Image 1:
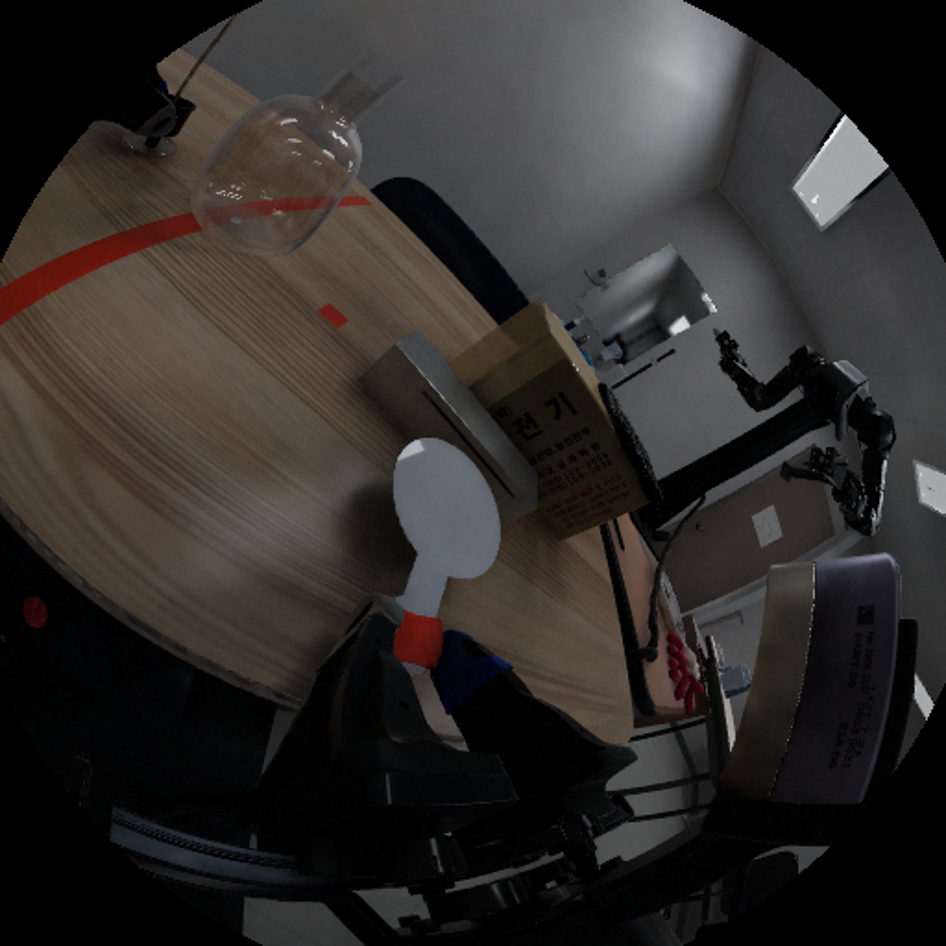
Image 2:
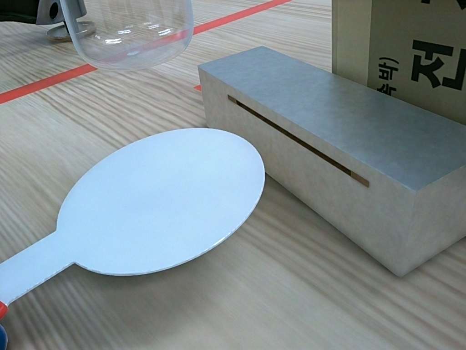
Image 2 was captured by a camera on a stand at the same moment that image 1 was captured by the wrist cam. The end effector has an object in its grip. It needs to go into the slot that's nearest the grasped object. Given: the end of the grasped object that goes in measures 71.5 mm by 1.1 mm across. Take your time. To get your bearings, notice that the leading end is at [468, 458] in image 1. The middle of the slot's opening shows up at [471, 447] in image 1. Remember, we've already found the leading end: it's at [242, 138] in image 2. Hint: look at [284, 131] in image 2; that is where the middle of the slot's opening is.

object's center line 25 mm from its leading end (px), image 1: [457, 489]
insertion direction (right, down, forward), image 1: [0.17, -0.54, 0.82]
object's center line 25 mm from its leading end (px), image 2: [186, 172]
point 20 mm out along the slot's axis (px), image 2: [240, 149]
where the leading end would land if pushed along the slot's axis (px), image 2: [281, 123]
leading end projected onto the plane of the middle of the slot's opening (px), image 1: [473, 443]
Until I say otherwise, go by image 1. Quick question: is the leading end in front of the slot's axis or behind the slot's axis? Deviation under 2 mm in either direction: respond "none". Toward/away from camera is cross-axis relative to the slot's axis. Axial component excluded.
in front
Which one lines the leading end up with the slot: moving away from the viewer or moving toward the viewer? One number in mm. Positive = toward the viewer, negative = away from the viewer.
-3.4
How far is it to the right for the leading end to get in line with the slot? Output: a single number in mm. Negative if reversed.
-0.4
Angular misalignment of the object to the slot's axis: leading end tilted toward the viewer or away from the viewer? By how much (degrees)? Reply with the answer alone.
9° toward
